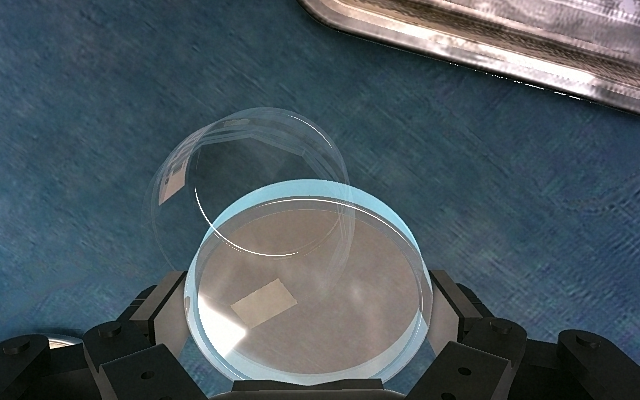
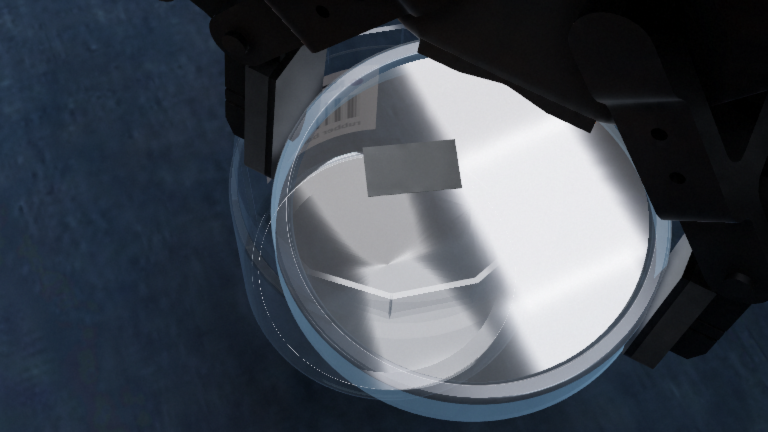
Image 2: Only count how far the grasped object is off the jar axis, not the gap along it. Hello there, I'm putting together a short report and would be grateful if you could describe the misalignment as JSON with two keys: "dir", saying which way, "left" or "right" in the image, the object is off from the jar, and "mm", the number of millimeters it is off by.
{"dir": "right", "mm": 18.1}
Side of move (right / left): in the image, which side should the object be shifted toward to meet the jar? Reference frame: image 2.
Left
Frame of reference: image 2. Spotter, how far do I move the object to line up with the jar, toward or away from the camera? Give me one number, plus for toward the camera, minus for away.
-23.2 mm
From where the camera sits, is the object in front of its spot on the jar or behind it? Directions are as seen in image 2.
in front
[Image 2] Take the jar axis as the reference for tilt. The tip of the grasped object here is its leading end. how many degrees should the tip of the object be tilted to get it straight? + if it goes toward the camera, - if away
+5°
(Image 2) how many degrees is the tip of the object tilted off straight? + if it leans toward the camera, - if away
-5°
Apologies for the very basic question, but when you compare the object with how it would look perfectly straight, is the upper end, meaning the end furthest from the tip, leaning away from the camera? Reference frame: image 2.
No
